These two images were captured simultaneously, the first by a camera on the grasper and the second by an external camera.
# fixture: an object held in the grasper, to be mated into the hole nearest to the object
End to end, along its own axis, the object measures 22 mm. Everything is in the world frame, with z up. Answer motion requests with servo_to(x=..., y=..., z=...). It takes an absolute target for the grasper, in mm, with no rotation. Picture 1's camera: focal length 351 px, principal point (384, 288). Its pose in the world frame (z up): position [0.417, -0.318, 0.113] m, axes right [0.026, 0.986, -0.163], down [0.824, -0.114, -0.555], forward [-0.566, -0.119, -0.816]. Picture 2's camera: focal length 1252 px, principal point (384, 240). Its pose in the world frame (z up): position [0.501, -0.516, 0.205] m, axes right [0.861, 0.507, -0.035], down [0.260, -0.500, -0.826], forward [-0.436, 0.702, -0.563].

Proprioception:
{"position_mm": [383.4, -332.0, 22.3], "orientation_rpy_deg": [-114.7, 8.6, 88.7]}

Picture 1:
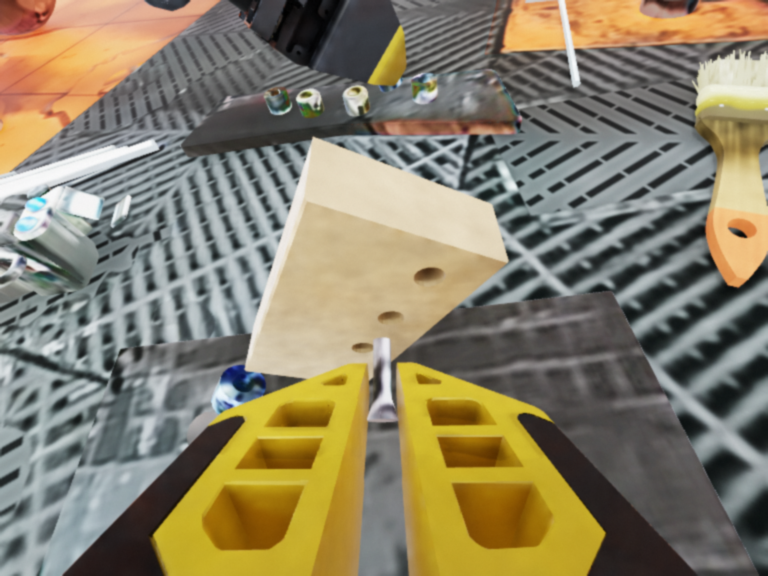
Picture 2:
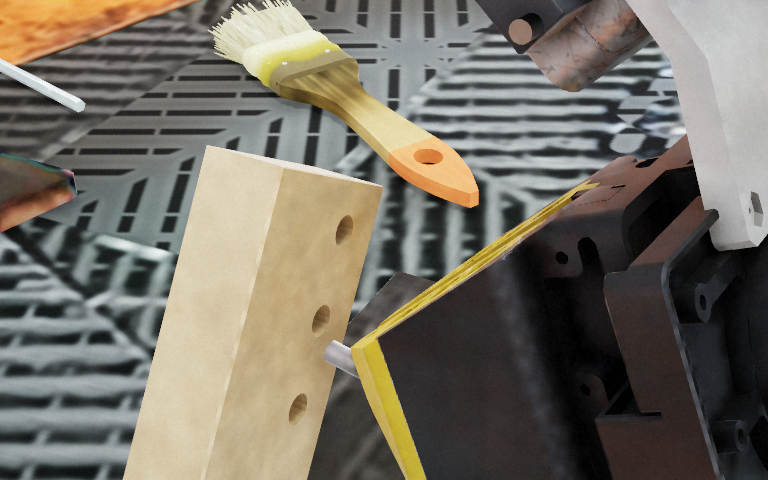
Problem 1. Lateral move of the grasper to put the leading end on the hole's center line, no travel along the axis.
servo_to(x=383.4, y=-328.4, z=26.9)
